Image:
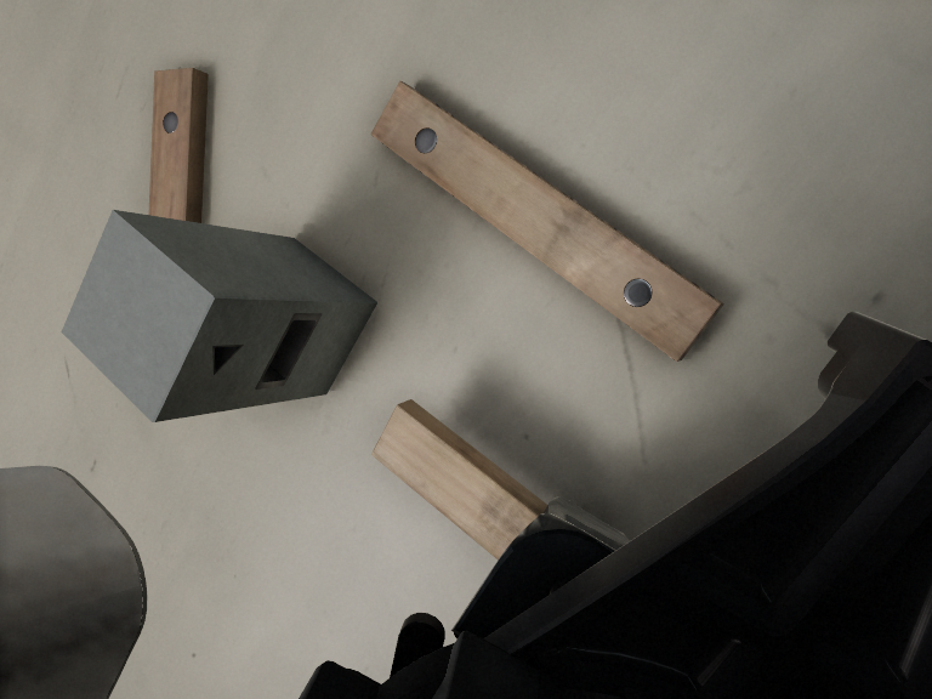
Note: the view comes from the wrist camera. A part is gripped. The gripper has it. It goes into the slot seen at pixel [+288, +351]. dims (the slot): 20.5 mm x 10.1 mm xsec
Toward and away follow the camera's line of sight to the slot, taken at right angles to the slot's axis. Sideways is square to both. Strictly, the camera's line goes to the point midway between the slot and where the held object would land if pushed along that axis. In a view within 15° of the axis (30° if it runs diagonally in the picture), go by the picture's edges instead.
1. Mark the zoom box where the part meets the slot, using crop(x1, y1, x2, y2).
crop(140, 210, 550, 620)
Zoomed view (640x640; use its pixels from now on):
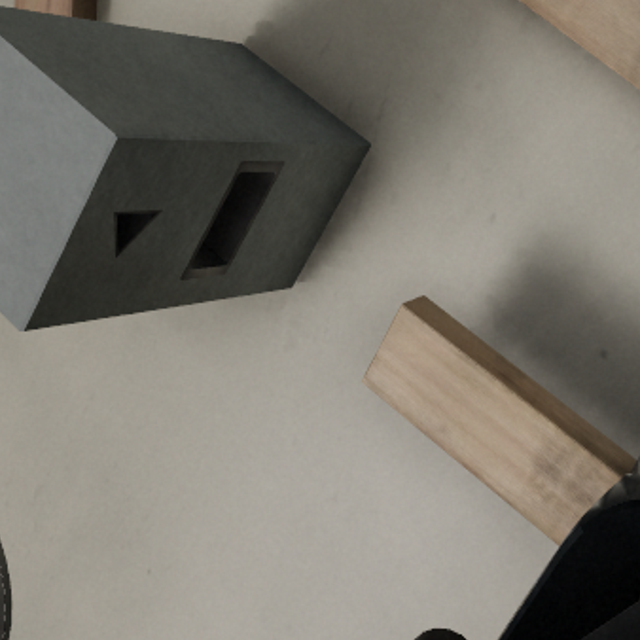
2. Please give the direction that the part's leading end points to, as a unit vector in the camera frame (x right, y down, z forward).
[-0.77, -0.55, 0.33]
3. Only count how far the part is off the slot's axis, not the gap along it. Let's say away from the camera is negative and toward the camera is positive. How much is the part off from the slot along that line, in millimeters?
-10 mm
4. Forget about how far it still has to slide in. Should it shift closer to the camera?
Yes
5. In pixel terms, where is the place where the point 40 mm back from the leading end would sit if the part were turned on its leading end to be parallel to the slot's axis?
[568, 486]
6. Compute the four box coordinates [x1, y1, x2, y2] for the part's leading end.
[359, 293, 423, 382]
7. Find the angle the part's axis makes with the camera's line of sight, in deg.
70°
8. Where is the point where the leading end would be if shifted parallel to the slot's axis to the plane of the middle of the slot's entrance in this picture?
[262, 228]
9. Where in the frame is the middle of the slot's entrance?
[233, 220]
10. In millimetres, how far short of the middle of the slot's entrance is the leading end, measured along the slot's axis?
33 mm
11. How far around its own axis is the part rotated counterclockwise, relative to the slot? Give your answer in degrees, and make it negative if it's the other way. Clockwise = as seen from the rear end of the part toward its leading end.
7
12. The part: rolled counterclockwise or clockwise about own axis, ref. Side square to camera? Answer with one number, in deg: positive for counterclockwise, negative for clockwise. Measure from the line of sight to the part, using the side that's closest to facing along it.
33
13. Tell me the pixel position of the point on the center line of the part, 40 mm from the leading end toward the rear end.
[571, 482]
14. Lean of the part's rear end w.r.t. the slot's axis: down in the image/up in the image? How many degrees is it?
up, 1°
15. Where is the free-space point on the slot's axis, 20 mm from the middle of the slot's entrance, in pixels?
[312, 287]
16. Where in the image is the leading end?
[391, 337]
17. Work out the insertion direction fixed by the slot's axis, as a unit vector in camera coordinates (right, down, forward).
[-0.75, -0.57, 0.33]
